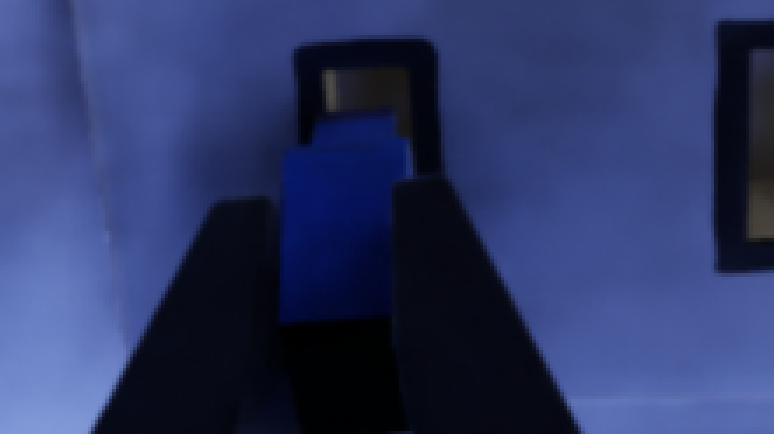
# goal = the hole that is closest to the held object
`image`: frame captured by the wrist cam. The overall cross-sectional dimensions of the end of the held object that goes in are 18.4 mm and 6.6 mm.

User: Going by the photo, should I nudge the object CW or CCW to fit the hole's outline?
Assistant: Nudge it 3° CW.
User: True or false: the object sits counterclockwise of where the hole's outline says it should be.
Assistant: True.
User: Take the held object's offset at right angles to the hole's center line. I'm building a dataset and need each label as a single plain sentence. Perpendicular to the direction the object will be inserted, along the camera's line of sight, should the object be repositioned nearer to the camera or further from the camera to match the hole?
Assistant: It should be repositioned nearer to the camera.
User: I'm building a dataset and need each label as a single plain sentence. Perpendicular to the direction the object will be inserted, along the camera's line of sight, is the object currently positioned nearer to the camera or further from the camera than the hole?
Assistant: It is positioned further from the camera.
